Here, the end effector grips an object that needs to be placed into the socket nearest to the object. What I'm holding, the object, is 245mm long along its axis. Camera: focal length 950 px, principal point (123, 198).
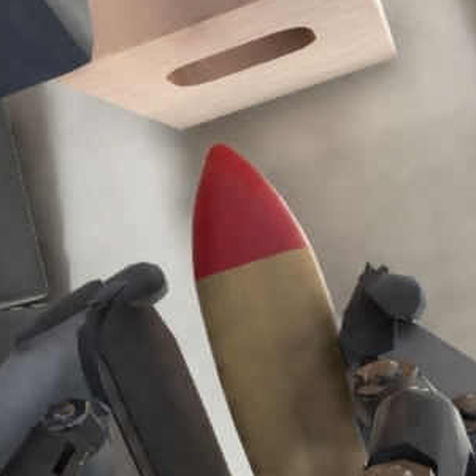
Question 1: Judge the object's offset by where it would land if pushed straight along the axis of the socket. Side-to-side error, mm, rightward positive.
-9.4 mm
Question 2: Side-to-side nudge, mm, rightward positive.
9.4 mm
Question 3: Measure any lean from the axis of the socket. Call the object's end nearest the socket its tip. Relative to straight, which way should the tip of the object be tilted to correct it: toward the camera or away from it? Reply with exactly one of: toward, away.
toward
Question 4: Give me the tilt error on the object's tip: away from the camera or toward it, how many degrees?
Away from the camera, 5°
